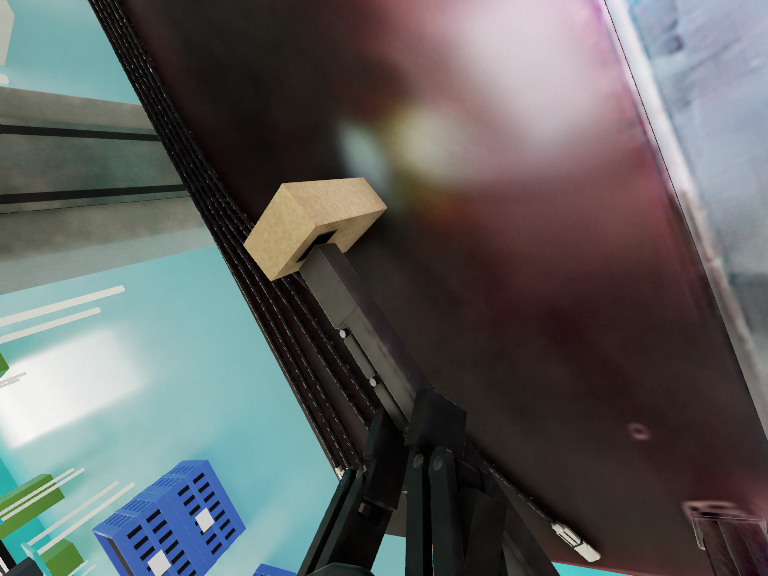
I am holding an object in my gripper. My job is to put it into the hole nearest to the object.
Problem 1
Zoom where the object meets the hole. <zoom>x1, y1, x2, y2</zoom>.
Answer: <zoom>200, 170, 420, 390</zoom>
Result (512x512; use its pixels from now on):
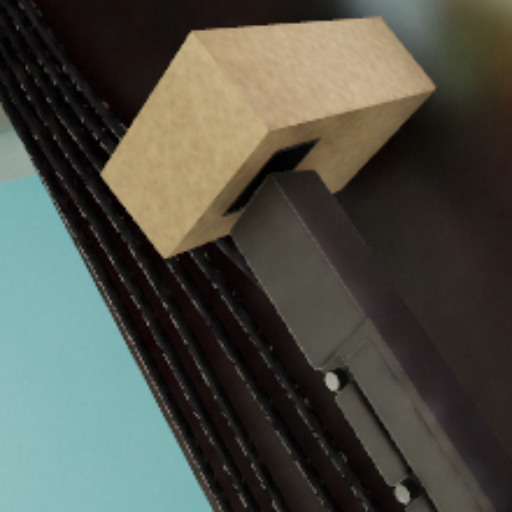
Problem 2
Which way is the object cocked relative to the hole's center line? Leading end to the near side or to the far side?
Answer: far side
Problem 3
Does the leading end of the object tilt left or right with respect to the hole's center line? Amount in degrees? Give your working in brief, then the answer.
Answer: Leading end at (270, 198)
50 mm back along its center line: (413, 419)
If it were straight, that would be at (431, 407)
The difference has a component of 21.3 px left
At about 5.56 px/mm, that's 21.3 / 5.56 = 3.8 mm
Its tail end leans asin(3.8 / 50) = 4° that way, so its leading end points right
=> right, 4°
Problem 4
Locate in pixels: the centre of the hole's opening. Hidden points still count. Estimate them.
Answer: (271, 177)
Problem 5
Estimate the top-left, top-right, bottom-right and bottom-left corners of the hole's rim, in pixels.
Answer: (275, 153), (317, 141), (267, 198), (224, 214)
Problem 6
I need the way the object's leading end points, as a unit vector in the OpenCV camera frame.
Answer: [-0.55, -0.80, 0.25]
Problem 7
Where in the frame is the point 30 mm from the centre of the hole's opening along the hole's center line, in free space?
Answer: (366, 300)
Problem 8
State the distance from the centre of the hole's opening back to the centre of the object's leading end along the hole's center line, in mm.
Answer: 3.3 mm
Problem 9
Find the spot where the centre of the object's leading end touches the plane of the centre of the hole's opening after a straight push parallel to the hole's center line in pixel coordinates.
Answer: (260, 185)
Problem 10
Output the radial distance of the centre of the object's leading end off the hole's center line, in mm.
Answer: 2.6 mm
